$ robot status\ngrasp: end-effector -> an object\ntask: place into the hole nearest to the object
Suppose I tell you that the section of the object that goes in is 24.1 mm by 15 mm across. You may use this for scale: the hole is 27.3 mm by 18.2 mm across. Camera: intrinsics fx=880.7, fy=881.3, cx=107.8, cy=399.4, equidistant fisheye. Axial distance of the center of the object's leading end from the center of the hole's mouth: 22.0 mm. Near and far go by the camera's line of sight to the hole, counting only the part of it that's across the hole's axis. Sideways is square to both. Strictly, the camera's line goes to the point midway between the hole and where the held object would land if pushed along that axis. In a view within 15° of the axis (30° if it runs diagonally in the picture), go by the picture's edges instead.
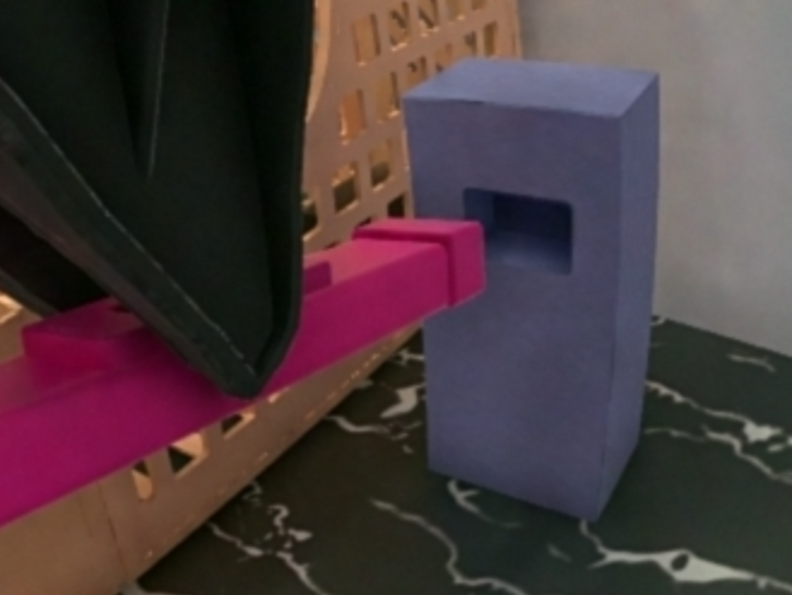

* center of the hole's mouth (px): (517, 230)
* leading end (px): (436, 253)
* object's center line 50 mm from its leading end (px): (300, 307)
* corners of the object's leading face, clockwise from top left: (386, 216), (484, 221), (487, 292), (391, 283)
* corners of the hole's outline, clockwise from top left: (462, 186), (572, 202), (571, 277), (466, 257)
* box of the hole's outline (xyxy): [462, 186, 572, 277]
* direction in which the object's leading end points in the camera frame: [0.74, -0.31, 0.59]
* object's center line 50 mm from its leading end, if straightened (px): (310, 368)
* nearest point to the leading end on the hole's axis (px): (480, 270)
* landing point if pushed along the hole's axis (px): (476, 215)
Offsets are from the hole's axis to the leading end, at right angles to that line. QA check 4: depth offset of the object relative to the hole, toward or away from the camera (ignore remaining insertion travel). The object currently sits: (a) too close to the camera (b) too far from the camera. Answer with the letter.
b
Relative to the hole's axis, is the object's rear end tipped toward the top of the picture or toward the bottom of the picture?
up
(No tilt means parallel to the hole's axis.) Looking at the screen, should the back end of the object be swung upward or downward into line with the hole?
downward
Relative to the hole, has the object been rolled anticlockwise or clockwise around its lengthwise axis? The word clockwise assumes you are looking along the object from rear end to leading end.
anticlockwise
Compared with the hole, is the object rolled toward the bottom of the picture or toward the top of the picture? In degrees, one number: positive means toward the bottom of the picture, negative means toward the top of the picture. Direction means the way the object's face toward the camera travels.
-6
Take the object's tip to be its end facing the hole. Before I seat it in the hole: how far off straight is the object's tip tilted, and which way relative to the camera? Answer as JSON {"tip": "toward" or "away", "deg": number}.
{"tip": "away", "deg": 9}
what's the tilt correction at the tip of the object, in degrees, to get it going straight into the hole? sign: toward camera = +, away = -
+9°
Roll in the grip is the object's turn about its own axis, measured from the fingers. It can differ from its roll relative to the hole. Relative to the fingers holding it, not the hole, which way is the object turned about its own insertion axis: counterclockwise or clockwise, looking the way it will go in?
Clockwise
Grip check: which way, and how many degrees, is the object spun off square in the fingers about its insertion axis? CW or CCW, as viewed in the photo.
CW 4°
